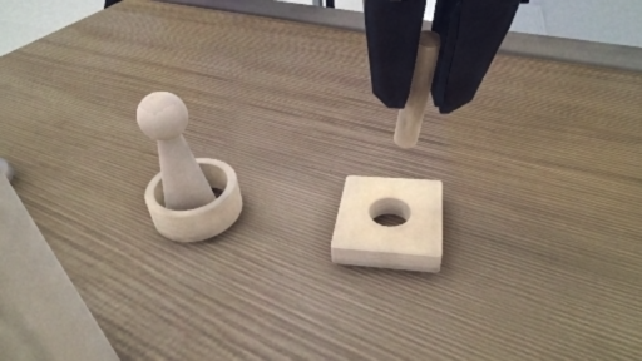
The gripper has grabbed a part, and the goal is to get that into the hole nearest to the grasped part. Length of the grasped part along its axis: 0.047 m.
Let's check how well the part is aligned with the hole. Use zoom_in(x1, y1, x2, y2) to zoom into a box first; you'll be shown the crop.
zoom_in(260, 0, 530, 270)
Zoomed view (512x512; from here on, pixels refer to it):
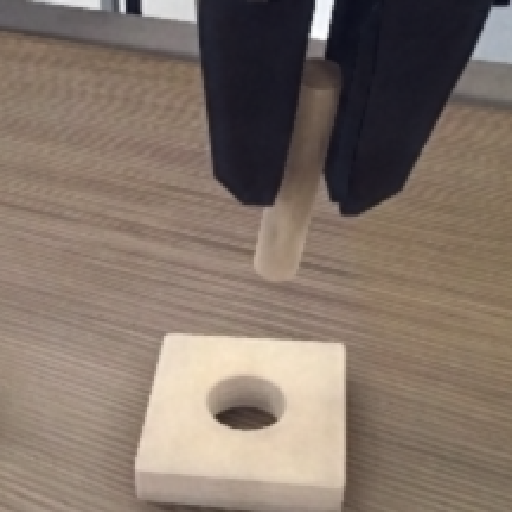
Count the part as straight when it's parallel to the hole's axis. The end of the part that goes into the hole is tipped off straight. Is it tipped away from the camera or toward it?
away
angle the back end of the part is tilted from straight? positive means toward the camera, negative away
+11°
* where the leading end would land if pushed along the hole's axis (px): [268, 384]
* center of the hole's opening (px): [246, 400]
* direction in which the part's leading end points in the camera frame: [-0.02, 0.62, 0.78]
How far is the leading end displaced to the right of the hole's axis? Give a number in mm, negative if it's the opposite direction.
4.8
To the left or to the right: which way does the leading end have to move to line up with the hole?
left
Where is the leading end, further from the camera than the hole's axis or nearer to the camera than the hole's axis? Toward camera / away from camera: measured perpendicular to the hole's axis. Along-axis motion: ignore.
further
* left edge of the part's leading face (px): [253, 265]
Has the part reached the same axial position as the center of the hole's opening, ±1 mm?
no
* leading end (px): [275, 267]
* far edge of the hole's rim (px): [248, 374]
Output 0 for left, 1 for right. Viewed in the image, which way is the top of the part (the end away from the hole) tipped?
1
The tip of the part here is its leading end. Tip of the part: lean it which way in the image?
Right
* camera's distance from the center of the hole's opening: 20.6 cm
